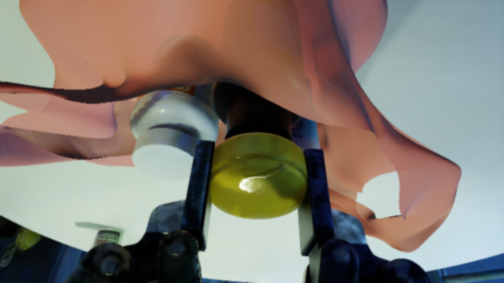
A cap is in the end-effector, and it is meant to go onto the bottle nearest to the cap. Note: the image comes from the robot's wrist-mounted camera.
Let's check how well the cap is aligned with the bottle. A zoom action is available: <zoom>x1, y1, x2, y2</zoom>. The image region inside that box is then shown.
<zoom>190, 70, 340, 220</zoom>
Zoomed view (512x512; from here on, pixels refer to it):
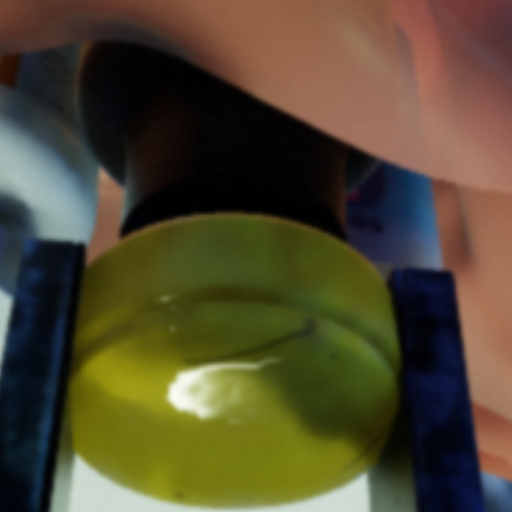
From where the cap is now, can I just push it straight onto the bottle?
Not yet. Swing the cap's rear end 4.8° further from the camera, pivoting on its leading end. Shift the cap 6.8 mm further from the camera. Then guide it straight on.
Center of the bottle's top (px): (232, 249)
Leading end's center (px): (230, 326)
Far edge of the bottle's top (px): (230, 314)
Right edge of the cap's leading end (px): (392, 330)
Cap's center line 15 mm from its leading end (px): (229, 430)
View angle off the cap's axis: 51.8°
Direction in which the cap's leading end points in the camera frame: [0.02, -0.73, 0.68]
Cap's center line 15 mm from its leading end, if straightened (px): (227, 436)
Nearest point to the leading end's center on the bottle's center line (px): (229, 356)
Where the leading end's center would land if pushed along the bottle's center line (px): (233, 218)
